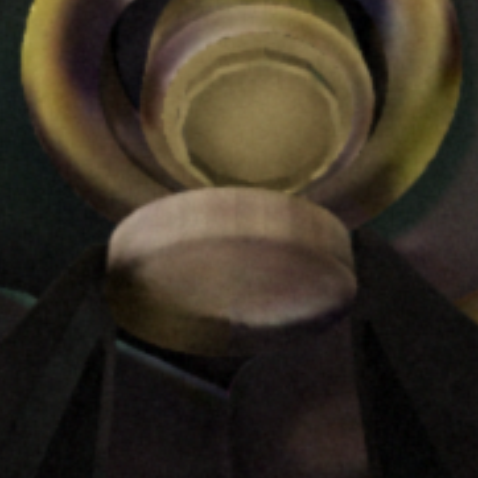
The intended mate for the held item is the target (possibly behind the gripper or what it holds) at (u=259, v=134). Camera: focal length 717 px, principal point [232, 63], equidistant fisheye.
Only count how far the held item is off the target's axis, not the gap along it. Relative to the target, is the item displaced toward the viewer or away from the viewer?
Away from the viewer
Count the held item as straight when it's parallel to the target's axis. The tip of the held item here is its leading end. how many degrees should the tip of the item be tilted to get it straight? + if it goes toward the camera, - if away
-15.3°
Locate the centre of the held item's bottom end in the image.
[229, 260]
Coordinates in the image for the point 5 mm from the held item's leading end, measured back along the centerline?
[230, 286]
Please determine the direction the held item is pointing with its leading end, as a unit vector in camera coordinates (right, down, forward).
[-0.02, -0.68, 0.74]
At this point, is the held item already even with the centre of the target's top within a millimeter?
No
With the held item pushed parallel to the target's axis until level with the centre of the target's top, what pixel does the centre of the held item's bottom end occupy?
[227, 143]
